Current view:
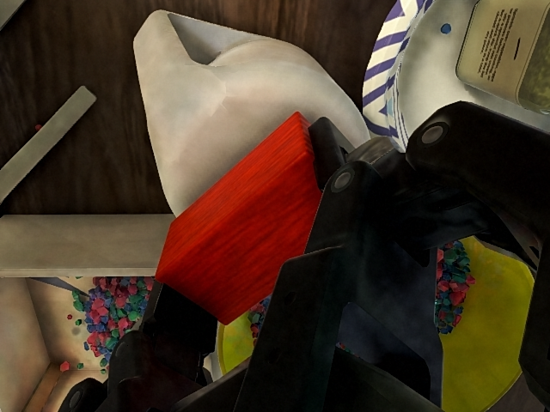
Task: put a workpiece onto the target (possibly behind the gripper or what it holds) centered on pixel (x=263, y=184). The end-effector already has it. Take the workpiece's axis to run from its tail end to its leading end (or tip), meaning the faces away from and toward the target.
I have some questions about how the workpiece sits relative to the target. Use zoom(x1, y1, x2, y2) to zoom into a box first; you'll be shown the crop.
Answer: zoom(80, 40, 400, 360)
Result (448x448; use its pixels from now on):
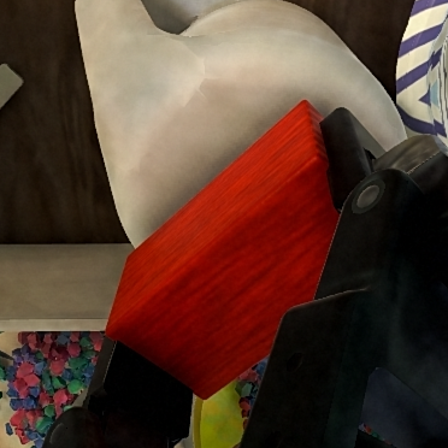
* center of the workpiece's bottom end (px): (252, 220)
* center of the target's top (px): (257, 201)
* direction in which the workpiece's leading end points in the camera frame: [-0.03, -0.53, 0.84]
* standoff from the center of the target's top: 4.8 mm
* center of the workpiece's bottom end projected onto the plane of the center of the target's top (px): (252, 212)
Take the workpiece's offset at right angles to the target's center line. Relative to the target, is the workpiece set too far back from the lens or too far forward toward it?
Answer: Too far back from the lens, 3.0 mm.
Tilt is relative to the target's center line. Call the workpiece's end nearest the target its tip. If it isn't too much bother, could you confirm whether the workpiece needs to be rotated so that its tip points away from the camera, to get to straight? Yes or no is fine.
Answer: Yes
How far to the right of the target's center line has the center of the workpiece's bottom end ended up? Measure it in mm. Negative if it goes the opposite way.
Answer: -1.1
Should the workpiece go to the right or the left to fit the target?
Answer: It should go to the right.
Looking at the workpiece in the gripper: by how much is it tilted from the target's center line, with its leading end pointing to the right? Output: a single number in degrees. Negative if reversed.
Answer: -0.5
